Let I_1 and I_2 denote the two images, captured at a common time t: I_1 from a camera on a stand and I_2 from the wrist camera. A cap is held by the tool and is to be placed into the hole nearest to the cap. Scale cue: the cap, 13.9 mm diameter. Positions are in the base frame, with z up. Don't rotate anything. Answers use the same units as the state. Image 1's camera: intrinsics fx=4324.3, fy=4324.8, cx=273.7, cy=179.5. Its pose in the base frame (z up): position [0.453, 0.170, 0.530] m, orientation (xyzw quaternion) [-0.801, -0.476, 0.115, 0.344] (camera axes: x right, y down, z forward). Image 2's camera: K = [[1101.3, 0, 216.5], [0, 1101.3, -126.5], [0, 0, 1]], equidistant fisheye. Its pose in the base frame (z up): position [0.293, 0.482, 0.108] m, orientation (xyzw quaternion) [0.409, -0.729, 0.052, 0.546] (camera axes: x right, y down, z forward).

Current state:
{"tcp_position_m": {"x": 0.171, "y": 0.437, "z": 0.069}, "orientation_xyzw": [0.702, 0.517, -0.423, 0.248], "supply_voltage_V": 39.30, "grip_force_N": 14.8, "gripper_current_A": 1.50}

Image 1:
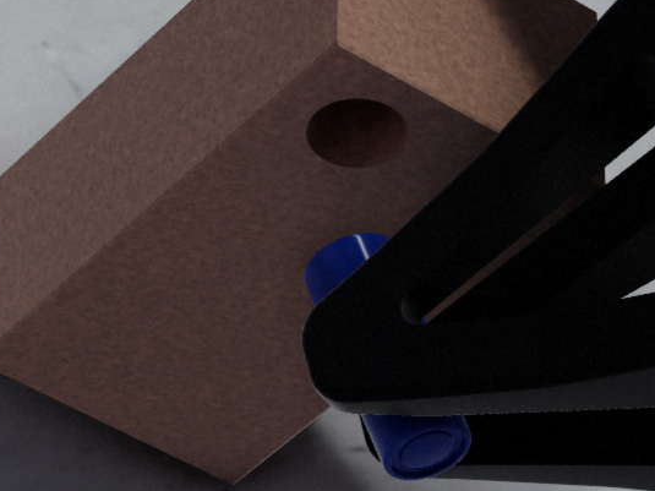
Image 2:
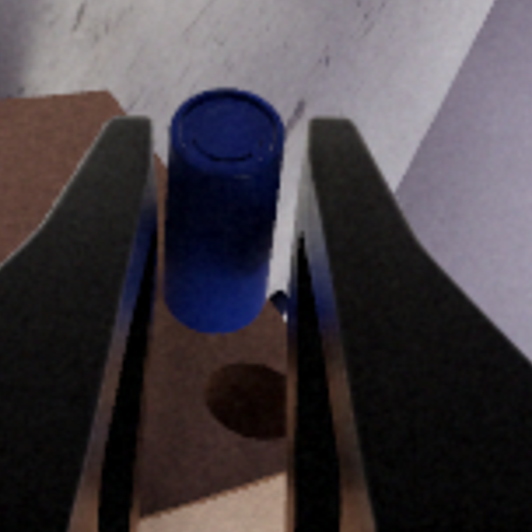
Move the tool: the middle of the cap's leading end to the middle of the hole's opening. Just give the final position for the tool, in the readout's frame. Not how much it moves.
{"x": 0.158, "y": 0.445, "z": 0.080}
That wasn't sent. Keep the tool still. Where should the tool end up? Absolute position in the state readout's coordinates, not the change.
{"x": 0.171, "y": 0.437, "z": 0.069}
